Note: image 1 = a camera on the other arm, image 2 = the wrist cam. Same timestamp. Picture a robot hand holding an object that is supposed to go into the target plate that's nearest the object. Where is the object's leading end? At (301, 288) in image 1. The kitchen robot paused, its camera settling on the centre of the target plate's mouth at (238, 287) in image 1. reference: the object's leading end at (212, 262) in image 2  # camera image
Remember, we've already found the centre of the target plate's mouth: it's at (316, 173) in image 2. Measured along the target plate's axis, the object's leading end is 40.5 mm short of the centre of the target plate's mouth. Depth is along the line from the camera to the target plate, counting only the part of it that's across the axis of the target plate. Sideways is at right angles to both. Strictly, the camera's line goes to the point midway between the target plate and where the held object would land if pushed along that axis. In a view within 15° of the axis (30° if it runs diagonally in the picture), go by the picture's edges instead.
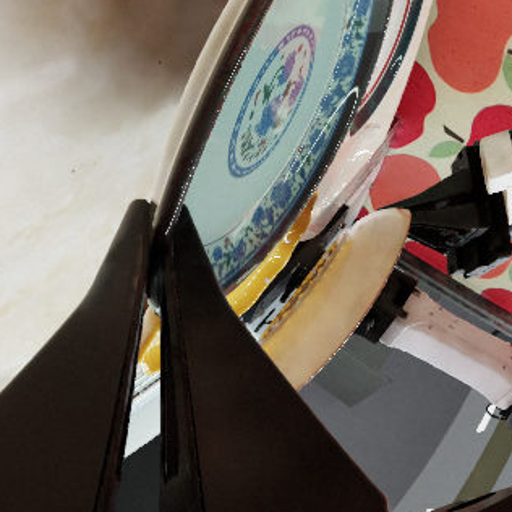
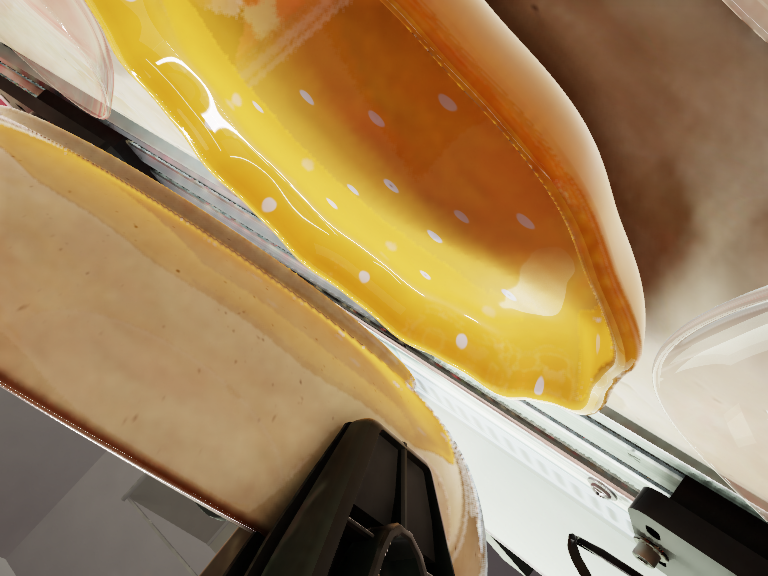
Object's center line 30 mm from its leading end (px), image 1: (333, 309)
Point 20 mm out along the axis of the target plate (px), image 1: (257, 302)
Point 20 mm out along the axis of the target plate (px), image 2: (266, 225)
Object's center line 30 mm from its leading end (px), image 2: (133, 377)
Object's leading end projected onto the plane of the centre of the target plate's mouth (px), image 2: (331, 138)
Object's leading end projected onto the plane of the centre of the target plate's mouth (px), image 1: (260, 257)
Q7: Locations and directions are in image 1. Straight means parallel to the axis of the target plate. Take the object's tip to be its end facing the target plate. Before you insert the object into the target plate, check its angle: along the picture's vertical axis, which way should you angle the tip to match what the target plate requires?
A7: Up
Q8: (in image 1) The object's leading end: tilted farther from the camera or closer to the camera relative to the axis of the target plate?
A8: Closer
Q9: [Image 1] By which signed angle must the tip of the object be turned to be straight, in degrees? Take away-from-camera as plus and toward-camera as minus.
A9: +9°
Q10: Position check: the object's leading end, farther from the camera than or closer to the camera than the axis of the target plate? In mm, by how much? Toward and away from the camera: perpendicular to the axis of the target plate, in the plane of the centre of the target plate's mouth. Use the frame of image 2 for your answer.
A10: Closer, 30 mm
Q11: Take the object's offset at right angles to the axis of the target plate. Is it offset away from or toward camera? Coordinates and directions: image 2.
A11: Toward
